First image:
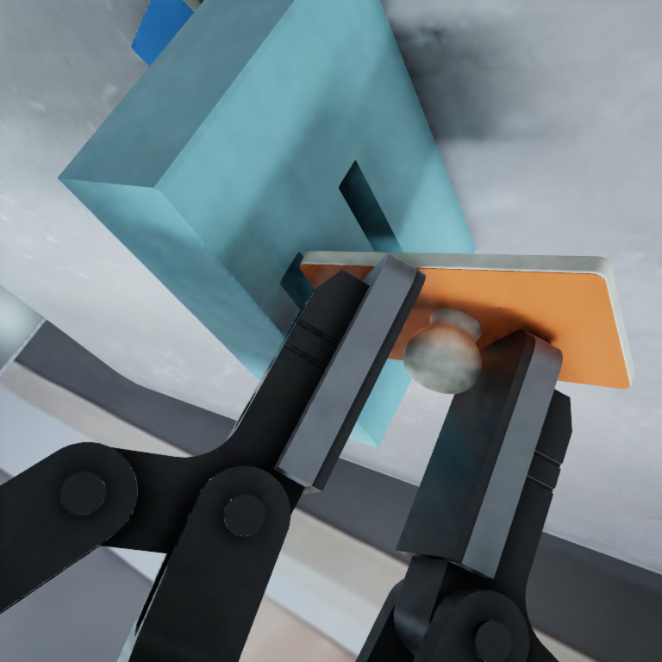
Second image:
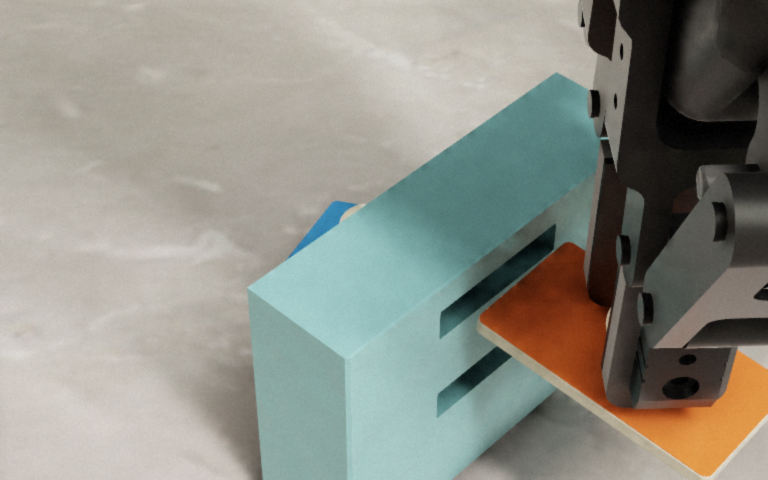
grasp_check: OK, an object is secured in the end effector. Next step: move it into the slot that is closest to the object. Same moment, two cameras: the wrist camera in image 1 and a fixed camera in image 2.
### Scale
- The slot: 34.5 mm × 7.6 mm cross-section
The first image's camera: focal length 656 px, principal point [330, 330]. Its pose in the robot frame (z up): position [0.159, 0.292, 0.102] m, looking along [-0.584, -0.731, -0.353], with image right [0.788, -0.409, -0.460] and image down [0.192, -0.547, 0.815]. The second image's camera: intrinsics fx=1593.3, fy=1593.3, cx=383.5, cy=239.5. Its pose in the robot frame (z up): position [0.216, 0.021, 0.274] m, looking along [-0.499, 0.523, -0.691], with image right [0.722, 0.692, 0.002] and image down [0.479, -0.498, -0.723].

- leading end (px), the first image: [335, 306]
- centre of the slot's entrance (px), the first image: [327, 318]
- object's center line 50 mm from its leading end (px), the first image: [599, 328]
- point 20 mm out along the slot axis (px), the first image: [412, 338]
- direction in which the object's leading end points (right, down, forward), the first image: [-0.81, -0.09, 0.58]
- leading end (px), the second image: [521, 283]
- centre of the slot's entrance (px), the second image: [499, 280]
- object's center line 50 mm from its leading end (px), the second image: [735, 427]
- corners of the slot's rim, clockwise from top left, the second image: [440, 312], [556, 222], [553, 249], [439, 339]
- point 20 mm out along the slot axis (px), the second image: [578, 331]
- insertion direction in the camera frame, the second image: [-0.72, -0.48, 0.50]
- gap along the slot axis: 2.9 mm
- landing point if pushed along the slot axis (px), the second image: [509, 275]
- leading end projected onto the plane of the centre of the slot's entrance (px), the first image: [323, 304]
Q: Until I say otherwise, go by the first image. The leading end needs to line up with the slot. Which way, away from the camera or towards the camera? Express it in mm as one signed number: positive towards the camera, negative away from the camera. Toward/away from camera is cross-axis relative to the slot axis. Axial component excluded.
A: -2.4
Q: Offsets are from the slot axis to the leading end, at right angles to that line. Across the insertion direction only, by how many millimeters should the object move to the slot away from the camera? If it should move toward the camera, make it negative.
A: +2.4 mm
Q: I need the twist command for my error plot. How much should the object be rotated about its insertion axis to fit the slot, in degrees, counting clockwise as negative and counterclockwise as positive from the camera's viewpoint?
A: 2°
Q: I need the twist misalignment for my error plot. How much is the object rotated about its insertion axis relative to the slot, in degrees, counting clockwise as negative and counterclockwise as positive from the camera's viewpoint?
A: -2°
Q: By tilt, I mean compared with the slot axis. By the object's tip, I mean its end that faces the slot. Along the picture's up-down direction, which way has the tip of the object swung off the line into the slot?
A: Downward
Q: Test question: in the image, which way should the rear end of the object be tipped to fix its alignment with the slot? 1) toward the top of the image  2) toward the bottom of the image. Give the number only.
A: 2
